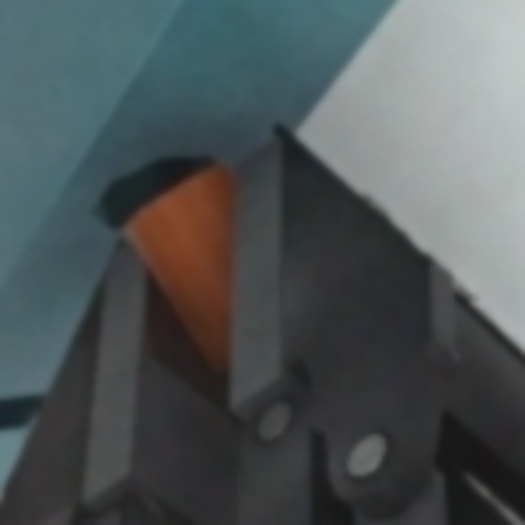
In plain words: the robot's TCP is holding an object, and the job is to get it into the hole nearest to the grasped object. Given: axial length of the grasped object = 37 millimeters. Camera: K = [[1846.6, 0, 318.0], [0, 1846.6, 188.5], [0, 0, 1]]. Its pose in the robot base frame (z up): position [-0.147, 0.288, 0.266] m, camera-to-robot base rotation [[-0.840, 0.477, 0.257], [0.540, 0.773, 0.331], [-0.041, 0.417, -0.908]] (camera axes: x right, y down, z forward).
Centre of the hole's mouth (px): [159, 193]
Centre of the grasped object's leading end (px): [175, 194]
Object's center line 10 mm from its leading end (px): [227, 275]
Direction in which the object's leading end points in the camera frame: [-0.54, -0.84, 0.08]
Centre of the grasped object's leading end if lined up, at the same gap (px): [171, 224]
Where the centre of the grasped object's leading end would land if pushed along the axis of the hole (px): [163, 161]
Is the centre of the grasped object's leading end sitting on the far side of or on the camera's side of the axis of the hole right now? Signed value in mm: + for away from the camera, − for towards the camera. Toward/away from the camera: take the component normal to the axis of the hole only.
-6.6
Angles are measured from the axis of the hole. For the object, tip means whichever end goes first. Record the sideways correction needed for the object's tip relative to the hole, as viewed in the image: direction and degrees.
Right, 12°
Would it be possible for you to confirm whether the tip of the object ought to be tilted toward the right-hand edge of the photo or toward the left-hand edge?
It ought to be tilted toward the right-hand edge.
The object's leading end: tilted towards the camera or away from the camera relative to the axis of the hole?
Towards
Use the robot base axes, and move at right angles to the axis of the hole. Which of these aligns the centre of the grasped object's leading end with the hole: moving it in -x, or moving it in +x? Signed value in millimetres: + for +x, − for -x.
+3.8
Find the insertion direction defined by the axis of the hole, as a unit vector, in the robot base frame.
[0.00, -0.70, -0.72]
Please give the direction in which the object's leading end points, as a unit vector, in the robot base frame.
[0.07, -0.91, -0.40]
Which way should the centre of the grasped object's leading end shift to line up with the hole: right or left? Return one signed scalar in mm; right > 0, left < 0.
-1.5
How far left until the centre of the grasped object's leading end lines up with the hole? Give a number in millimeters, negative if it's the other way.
+1.5
